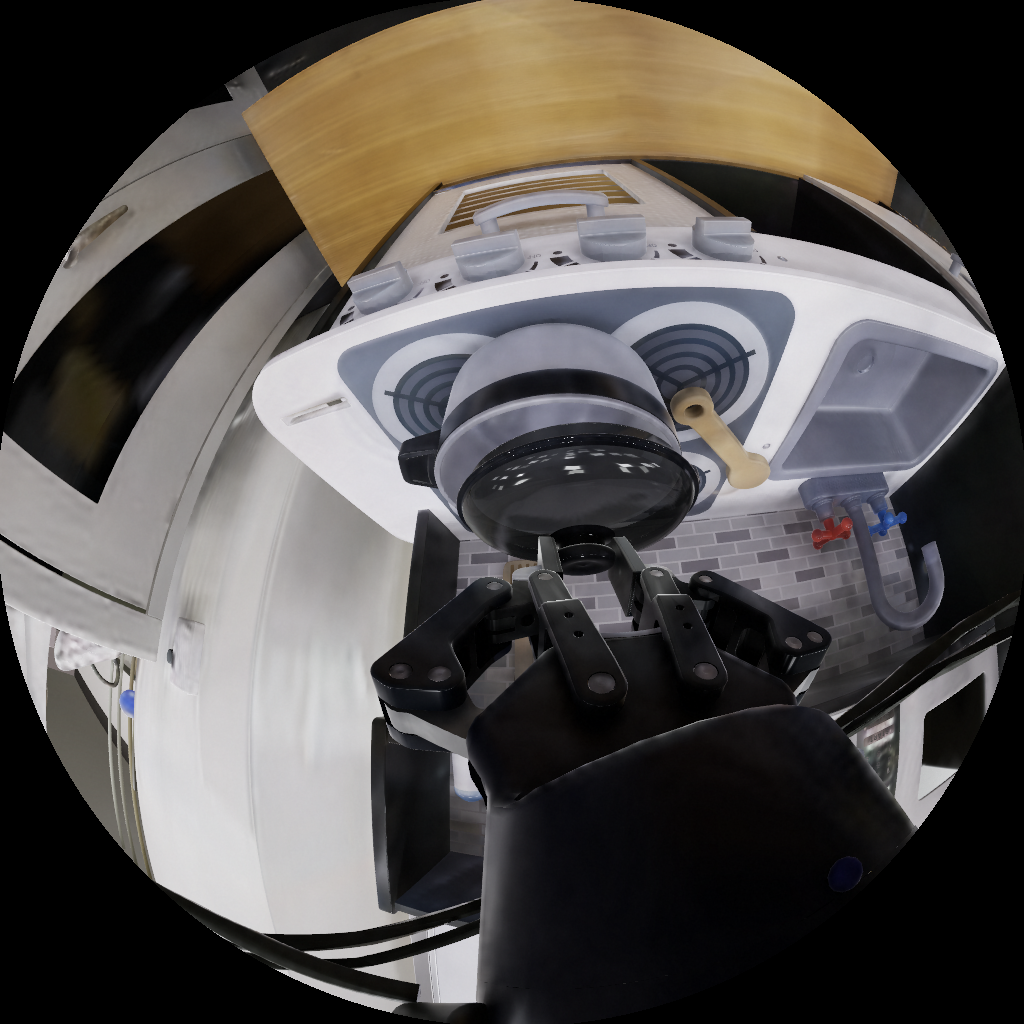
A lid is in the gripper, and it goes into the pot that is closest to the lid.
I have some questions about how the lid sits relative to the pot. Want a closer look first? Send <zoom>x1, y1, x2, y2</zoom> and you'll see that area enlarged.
<zoom>310, 270, 840, 800</zoom>
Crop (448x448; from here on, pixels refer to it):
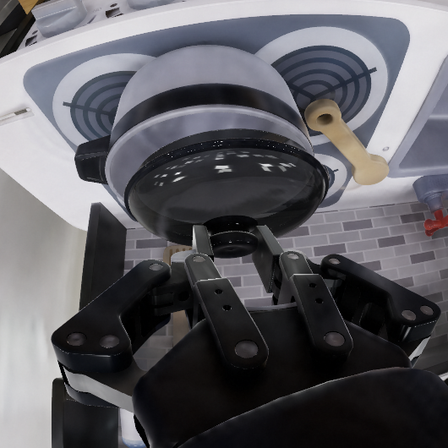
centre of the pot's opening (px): [210, 182]
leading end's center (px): [226, 188]
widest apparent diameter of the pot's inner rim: 199 px
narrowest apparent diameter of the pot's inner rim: 108 px
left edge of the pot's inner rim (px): [115, 190]
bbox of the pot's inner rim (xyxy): [110, 113, 309, 221]
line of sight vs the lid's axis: 61°
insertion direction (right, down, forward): [0.01, -0.90, 0.44]
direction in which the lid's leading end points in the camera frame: [0.01, -0.89, 0.45]
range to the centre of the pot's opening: 17.8 cm
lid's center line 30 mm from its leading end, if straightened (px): [229, 236]
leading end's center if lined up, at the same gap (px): [211, 186]
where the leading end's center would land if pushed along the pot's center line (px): [225, 185]

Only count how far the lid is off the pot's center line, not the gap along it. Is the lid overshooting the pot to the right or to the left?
right

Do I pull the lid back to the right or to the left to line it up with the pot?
left

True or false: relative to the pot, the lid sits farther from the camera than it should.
True

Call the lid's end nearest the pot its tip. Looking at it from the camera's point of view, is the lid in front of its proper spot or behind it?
behind

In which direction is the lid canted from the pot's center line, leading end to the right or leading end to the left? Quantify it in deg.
0°
